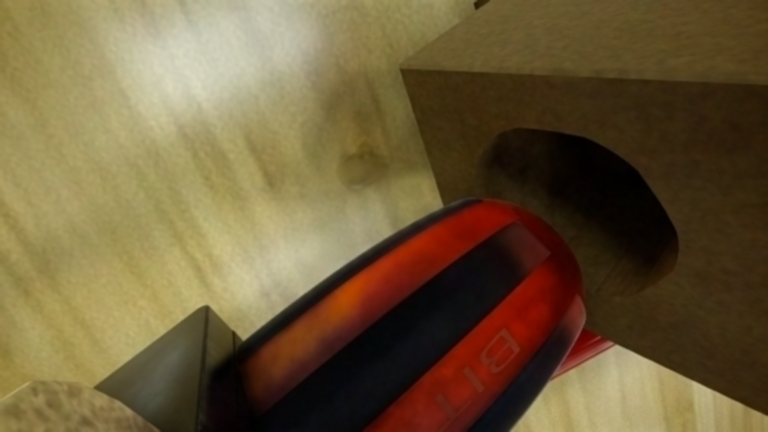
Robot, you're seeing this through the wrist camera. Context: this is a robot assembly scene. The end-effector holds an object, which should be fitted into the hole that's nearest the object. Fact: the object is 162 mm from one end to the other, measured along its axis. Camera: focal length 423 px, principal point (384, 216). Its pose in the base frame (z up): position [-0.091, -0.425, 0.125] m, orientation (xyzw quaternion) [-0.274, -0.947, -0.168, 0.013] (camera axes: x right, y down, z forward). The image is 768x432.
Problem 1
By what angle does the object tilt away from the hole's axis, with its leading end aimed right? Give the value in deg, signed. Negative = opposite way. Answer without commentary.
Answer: 7
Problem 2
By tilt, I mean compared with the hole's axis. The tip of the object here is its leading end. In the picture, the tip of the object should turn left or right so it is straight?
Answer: left
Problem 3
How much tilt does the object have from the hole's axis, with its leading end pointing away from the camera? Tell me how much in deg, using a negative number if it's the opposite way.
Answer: -12
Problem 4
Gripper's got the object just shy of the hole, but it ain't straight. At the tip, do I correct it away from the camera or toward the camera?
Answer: Away
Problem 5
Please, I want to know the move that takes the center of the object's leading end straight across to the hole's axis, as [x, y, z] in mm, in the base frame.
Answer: [-0.1, -0.2, 0.1]
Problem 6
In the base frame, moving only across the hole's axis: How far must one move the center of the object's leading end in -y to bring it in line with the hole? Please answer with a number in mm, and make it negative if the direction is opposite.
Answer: 0
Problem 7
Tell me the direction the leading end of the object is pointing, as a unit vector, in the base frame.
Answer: [-0.97, -0.04, -0.25]
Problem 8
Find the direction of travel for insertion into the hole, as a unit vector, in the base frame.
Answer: [-0.88, 0.00, -0.47]
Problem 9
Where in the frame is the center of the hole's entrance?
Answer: (559, 217)
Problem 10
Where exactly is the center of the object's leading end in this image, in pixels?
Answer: (540, 240)
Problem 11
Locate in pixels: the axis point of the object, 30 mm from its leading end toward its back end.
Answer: (382, 378)
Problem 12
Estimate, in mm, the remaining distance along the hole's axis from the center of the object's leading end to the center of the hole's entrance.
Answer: 5 mm
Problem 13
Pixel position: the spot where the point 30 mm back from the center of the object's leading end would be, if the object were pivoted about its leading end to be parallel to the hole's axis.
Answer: (403, 399)
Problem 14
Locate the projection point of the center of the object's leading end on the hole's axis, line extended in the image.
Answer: (540, 239)
